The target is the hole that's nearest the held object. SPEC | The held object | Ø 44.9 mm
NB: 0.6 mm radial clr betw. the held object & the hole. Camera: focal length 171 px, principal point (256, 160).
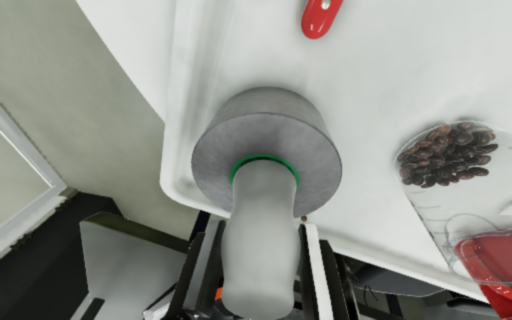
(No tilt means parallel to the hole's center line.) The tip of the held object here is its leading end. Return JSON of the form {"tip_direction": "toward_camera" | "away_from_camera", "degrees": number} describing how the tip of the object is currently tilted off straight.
{"tip_direction": "away_from_camera", "degrees": 7}
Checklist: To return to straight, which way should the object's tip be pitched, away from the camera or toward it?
The tip should be pitched 7° toward the camera.
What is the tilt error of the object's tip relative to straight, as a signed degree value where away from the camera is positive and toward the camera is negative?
+7°
